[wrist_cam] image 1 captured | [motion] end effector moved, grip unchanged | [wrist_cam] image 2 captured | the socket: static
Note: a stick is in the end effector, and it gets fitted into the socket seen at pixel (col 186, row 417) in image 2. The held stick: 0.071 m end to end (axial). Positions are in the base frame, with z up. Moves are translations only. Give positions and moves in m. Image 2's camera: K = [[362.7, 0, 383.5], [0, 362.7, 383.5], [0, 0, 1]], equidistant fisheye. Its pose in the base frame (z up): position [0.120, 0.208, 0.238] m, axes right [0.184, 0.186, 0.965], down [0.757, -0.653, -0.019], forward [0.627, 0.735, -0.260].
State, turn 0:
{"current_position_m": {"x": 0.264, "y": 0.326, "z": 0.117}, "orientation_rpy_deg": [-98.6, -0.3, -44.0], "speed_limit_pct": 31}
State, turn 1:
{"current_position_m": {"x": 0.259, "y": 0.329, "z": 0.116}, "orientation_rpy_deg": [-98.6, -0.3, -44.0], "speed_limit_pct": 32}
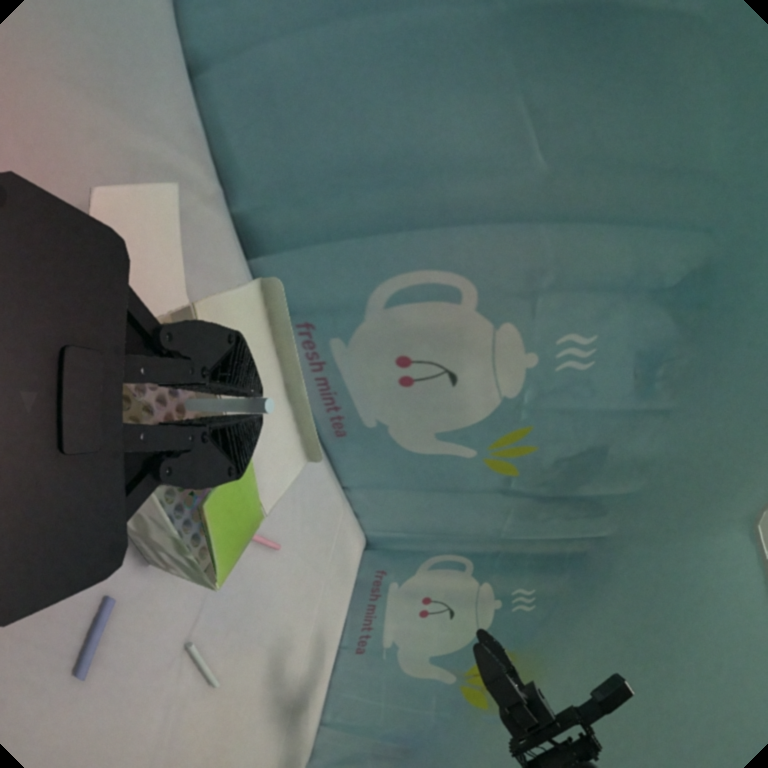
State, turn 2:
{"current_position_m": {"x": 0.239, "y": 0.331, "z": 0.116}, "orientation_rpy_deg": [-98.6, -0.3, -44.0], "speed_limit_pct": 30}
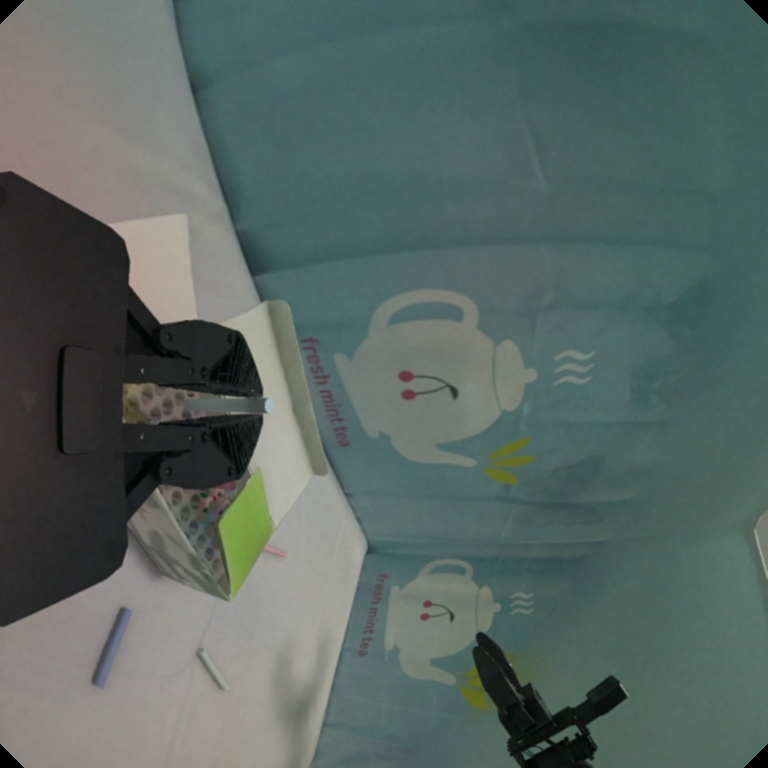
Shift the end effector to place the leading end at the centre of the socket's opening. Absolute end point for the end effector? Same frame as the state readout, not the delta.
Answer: {"x": 0.245, "y": 0.325, "z": 0.114}
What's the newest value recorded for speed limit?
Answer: 30%
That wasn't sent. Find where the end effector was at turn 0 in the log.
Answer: {"x": 0.264, "y": 0.326, "z": 0.117}
